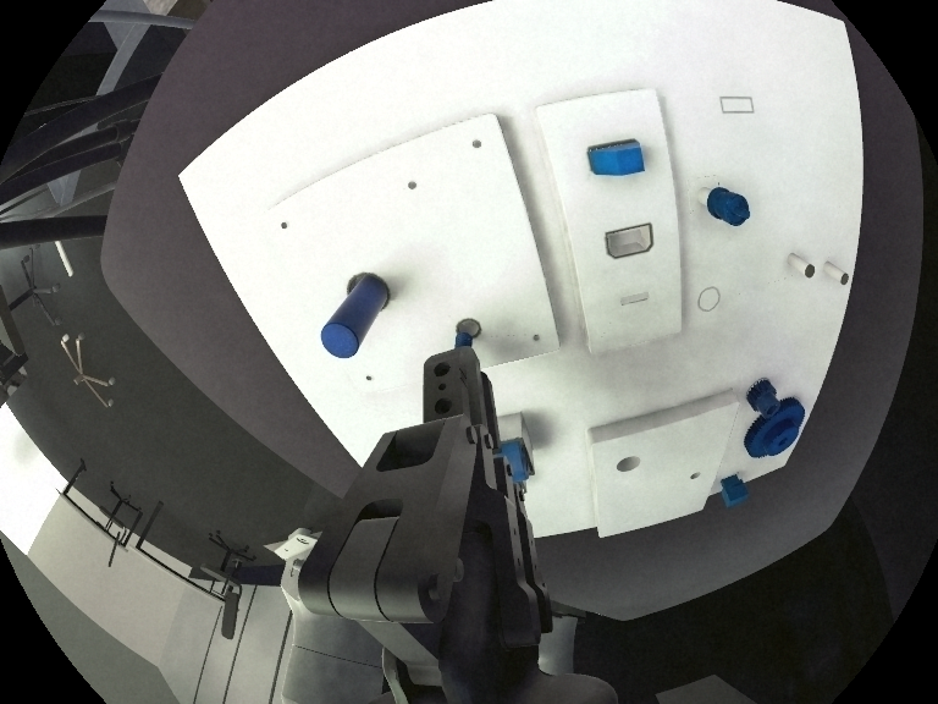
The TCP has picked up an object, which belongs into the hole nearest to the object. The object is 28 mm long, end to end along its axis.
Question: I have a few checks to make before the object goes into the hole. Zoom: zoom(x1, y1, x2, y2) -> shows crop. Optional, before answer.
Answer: zoom(400, 290, 530, 420)
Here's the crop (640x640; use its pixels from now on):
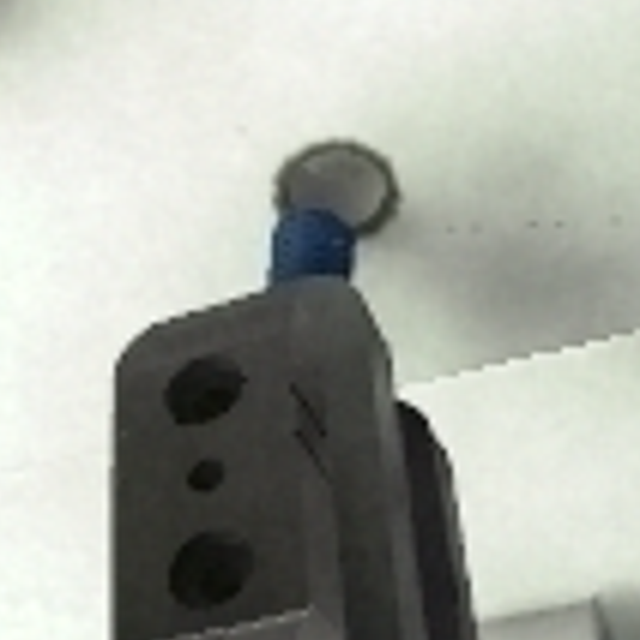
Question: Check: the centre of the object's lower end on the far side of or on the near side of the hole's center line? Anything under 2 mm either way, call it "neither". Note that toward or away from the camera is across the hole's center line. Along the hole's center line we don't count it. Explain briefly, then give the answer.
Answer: Leading end at x=314, y=233, hole at x=336, y=194
Gap along the axis ≈ 2.3 mm
Pushed straight in, it lands at x=315, y=221
Its miss has a component of 28.3 px to the far side
Scale that way ≈ 8.9 px/mm
Offset = 28.3 / 8.9 = 3.2 mm
Answer: Far side
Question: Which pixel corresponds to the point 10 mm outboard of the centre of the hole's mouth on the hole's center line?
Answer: x=330, y=252
